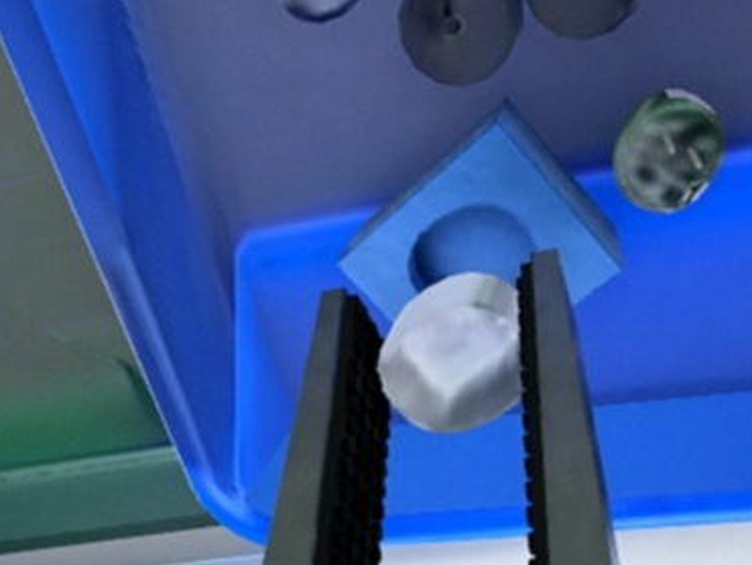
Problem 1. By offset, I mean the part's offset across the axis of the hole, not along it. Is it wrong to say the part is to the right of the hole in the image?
No
